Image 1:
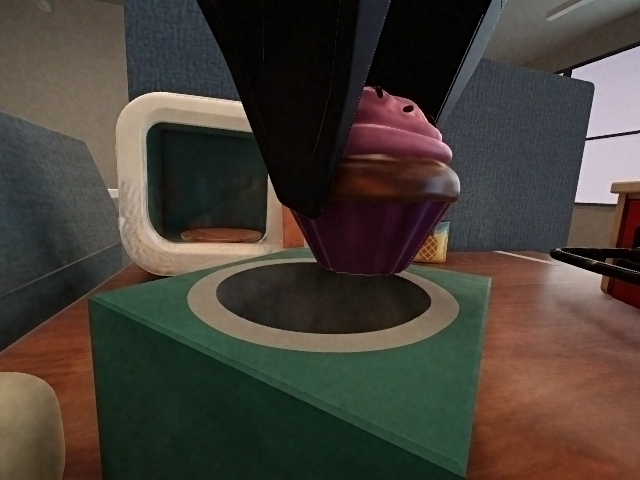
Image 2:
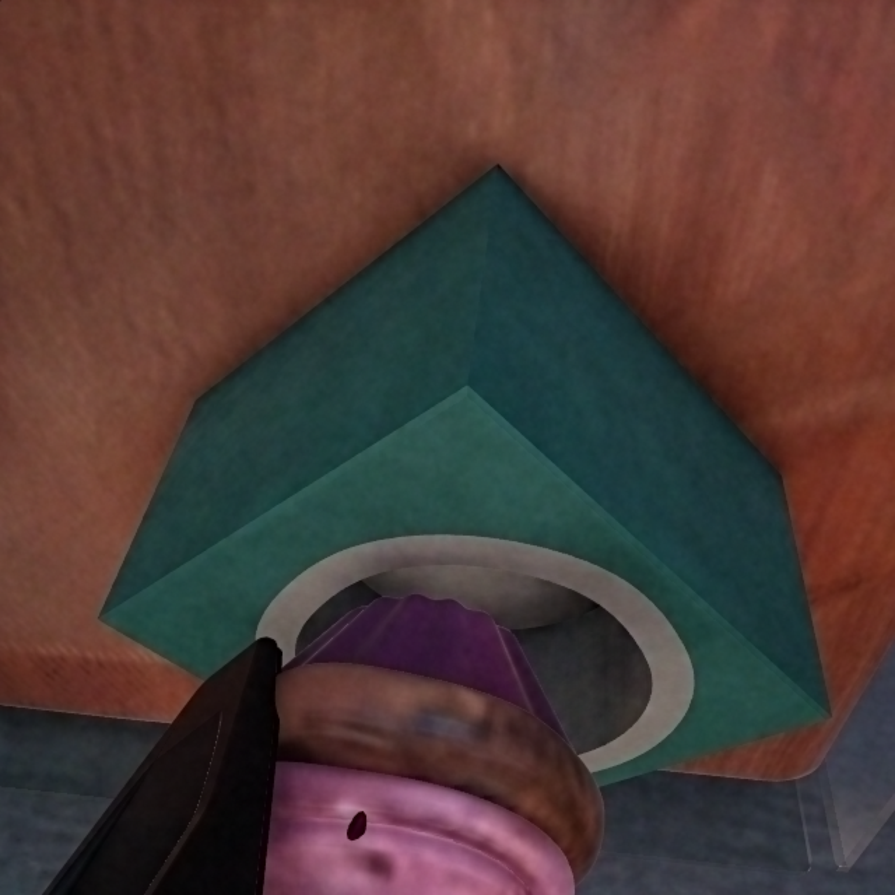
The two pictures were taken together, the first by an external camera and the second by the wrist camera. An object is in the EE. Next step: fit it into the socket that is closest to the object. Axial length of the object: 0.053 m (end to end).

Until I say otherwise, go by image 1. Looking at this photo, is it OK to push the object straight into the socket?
Not yet. Swing the object's back end 3 degrees closer to the camera, pivoting on its leading end. Move the object 10.9 mm left and 10.5 mm closer to the camera. Then push it straight in.
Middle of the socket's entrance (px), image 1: (323, 286)
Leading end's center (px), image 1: (361, 266)
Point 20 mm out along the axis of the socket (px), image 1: (327, 215)
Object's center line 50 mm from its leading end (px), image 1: (368, 99)
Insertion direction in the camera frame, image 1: [-0.04, 0.99, 0.16]
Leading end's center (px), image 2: (432, 645)
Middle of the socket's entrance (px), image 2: (472, 678)
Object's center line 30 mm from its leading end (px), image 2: (392, 846)
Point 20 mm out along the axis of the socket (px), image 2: (460, 797)
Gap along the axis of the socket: 3.7 mm
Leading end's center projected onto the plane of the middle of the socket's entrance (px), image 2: (435, 624)
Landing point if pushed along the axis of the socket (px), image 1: (361, 278)

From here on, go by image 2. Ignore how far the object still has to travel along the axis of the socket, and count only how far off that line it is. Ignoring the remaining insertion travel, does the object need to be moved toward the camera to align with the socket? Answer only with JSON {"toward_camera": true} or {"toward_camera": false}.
{"toward_camera": false}
